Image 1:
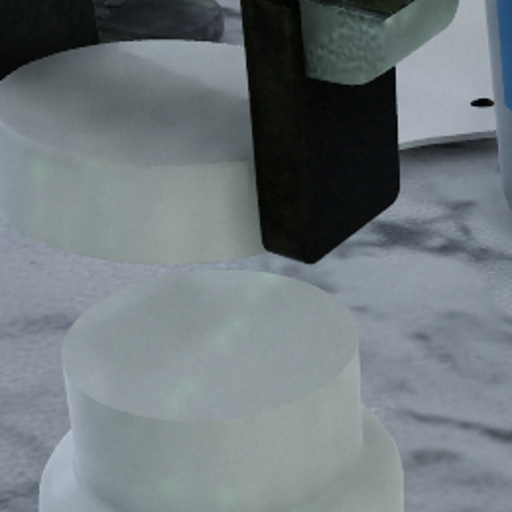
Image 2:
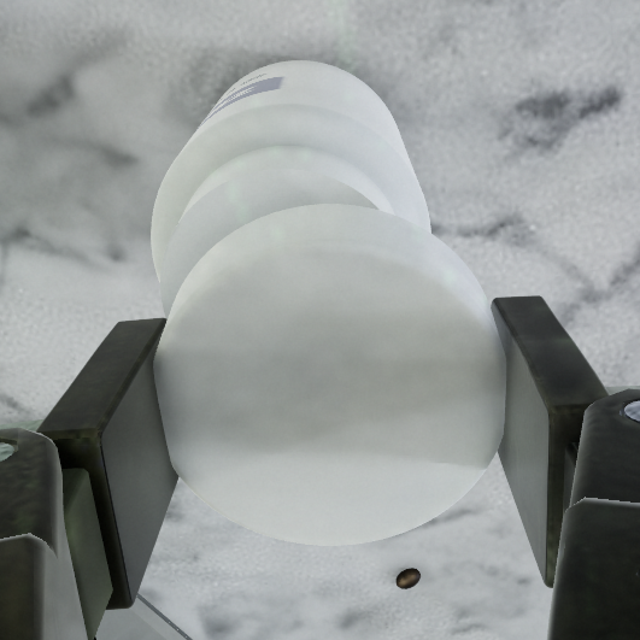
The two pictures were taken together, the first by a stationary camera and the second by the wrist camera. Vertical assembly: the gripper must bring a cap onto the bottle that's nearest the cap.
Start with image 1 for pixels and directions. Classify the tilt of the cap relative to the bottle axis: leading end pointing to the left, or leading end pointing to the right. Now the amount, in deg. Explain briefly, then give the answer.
Leading end at (174, 189)
10 mm back along its center line: (172, 121)
If it were straight, that would be at (168, 122)
The difference has a component of 4.4 px to the right
At about 7.68 px/mm, that's 4.4 / 7.68 = 0.6 mm
Its back end leans asin(0.6 / 10) = 3° that way, so its leading end points to the left
Answer: Left, 3 degrees
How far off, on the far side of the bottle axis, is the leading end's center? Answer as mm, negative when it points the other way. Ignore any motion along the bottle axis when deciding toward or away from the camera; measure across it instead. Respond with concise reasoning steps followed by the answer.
Image 1: leading end at (174, 189), bottle at (212, 338)
Image 2: leading end at (331, 359), bottle at (286, 293)
Let g be the gap along the axis, d the offset away from image 1's camera, and s the offset to the right in image 1
s ≈ -3.3 mm
In image 1 it looks 20.9 mm out along the axis: 0.85 g + 0.52 d = 20.9
In image 2 it looks 7.4 mm across the axis (right is positive): 0.8 d - 0.6 s = 7.4
Solving: g = 20.4 mm, d = 6.8 mm
Answer: 6.8
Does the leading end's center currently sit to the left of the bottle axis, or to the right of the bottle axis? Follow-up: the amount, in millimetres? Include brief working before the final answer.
Leading end at (174, 189), bottle at (212, 338)
Gap along the axis ≈ 20.3 mm
Pushed straight on, it lands at (186, 316)
Its miss has a component of 23.7 px to the left
Scale that way ≈ 7.27 px/mm
Offset = 23.7 / 7.27 = 3.3 mm
Answer: Left, 3.3 mm
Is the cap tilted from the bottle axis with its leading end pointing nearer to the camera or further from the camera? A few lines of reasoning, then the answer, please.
If it were straight, the cap would be seen about 63° from end-on
It's seen about 66° from end-on
Its back end leans 66 - 63 = 3° further from the camera, so its leading end points nearer to the camera
Answer: Nearer
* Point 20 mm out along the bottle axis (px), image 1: (201, 212)
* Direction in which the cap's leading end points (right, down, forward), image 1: [-0.09, 0.88, 0.46]
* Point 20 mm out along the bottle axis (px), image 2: (281, 344)
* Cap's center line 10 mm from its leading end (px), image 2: (331, 397)
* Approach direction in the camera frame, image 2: [-0.03, -0.42, 0.91]
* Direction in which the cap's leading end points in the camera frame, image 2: [-0.02, -0.48, 0.88]
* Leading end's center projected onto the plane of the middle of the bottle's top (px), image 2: (331, 306)
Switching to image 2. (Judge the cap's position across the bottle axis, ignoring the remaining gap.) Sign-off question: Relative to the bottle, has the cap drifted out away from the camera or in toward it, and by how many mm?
Out away from the camera, 2.0 mm
